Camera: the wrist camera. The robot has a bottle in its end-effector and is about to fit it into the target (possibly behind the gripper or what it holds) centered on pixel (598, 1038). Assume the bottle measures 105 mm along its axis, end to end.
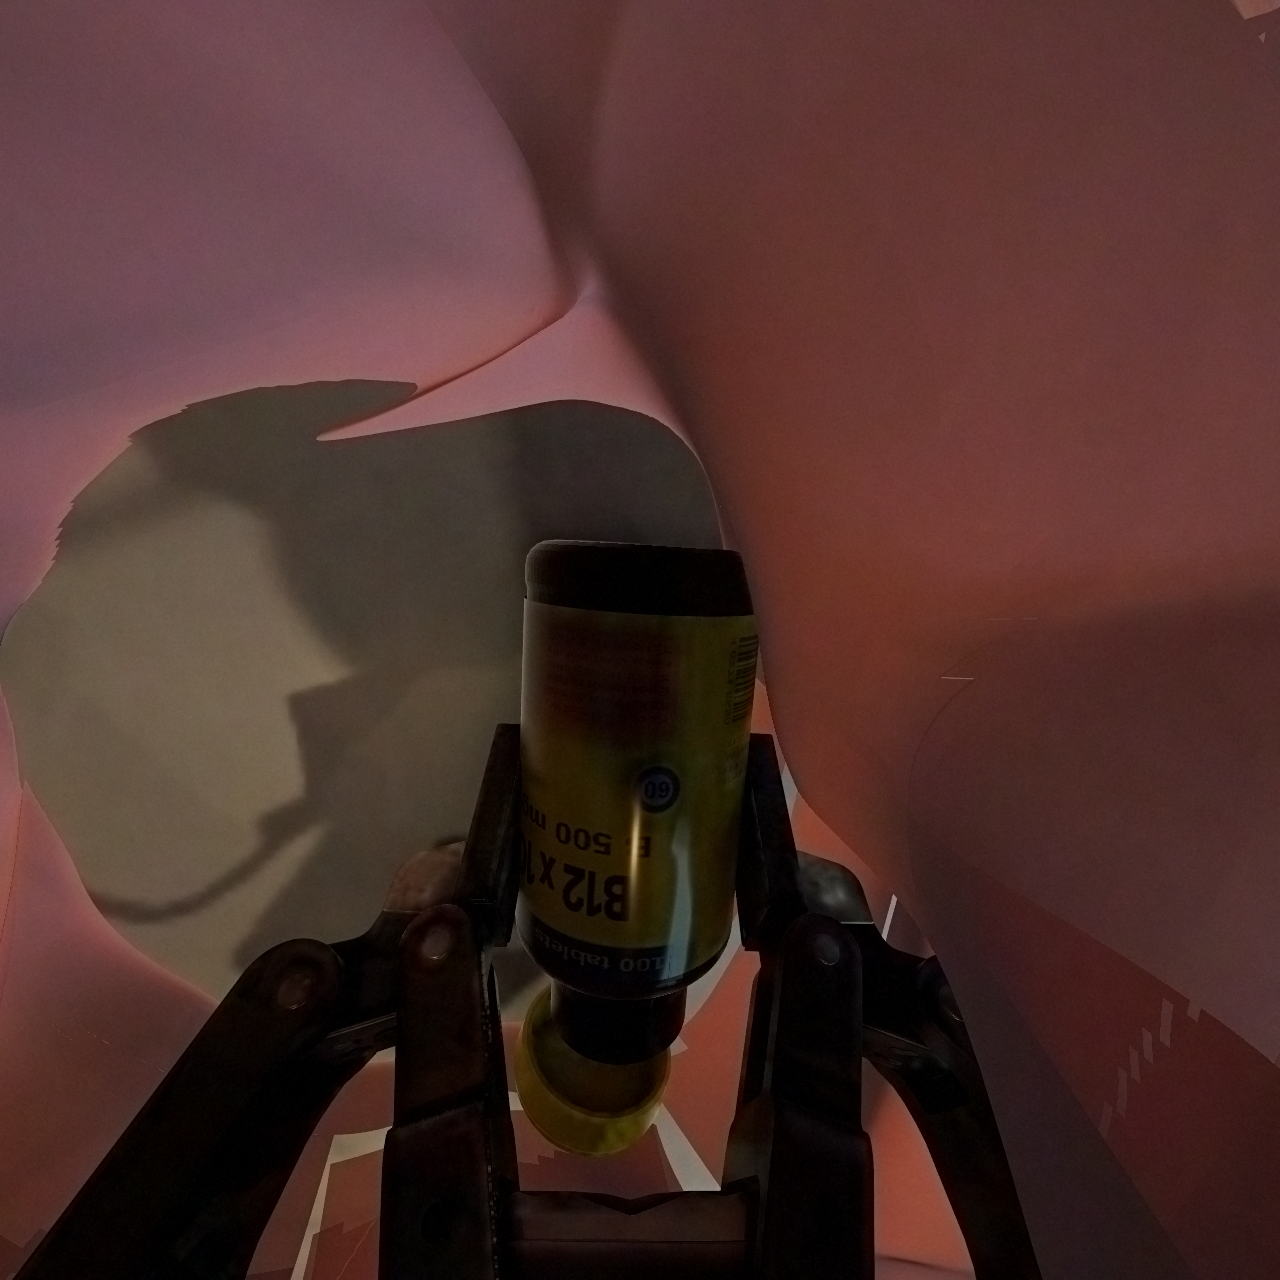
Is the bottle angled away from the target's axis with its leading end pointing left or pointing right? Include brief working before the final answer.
Leading end at (618, 1002)
50 mm back along its center line: (630, 800)
If it were straight, that would be at (682, 816)
The difference has a component of 53.9 px left
At about 4.67 px/mm, that's 53.9 / 4.67 = 11.5 mm
Its tail end leans asin(11.5 / 50) = 13° that way, so its leading end points right
=> right

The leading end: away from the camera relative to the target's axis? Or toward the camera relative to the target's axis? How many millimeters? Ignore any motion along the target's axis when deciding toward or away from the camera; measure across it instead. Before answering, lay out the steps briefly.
Leading end at (618, 1002), target at (598, 1038)
Gap along the axis ≈ 22.9 mm
Pushed straight in, it lands at (592, 1077)
Its miss has a component of 37.6 px toward the camera
Scale that way ≈ 3.78 px/mm
Offset = 37.6 / 3.78 = 9.9 mm
=> 9.9 mm toward

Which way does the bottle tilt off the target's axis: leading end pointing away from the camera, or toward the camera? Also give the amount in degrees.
1° toward

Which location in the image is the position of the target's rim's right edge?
(662, 1069)

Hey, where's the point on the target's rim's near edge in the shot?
(575, 1105)

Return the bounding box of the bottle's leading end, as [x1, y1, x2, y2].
[550, 953, 685, 1064]

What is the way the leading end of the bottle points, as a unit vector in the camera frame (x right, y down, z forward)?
[-0.06, 0.99, 0.15]

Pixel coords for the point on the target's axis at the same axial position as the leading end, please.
(622, 967)
